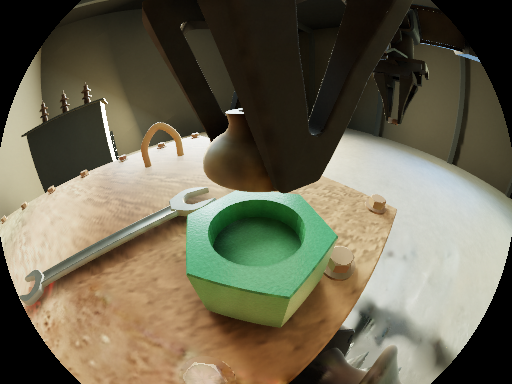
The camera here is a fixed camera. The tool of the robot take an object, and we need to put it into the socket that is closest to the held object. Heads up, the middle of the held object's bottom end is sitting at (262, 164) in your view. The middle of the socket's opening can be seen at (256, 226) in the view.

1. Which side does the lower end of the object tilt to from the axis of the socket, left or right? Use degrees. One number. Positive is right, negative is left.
1.1
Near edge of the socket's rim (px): (256, 266)
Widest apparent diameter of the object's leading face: 114 px
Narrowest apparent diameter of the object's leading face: 48 px
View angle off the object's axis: 66.9°
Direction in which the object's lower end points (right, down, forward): [0.04, 0.85, 0.53]
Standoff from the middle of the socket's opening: 30 mm
